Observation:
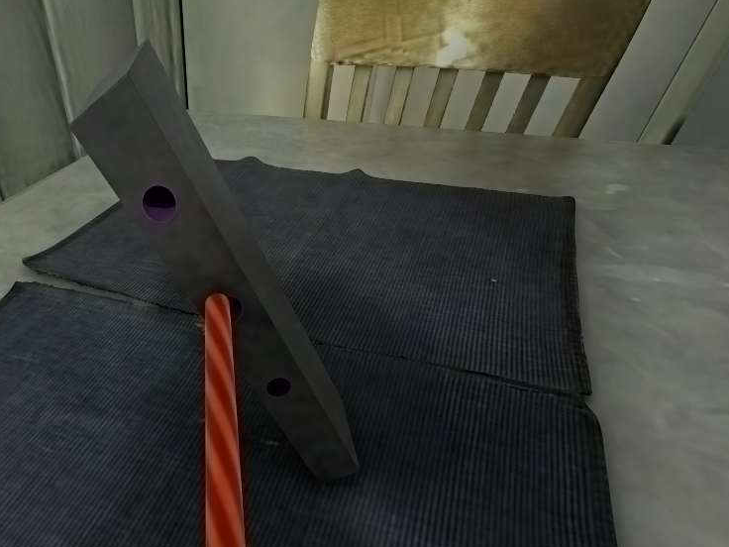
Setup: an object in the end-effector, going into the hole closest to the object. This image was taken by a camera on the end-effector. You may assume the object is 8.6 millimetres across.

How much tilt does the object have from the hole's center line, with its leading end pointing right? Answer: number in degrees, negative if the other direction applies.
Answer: -1
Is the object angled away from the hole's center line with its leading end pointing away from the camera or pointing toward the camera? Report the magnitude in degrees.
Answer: 0 degrees
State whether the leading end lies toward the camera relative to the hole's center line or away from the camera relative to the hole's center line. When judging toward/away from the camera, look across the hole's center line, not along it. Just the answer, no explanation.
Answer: toward
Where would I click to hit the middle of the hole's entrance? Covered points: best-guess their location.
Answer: [228, 310]
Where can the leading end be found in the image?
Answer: [217, 304]
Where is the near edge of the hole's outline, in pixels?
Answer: [228, 297]
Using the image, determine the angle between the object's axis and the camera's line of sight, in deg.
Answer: 30
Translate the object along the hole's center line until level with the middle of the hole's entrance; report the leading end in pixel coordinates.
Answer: [217, 293]
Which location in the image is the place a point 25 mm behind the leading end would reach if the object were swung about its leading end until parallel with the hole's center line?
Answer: [217, 345]
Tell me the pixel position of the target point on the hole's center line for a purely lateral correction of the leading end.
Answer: [228, 321]
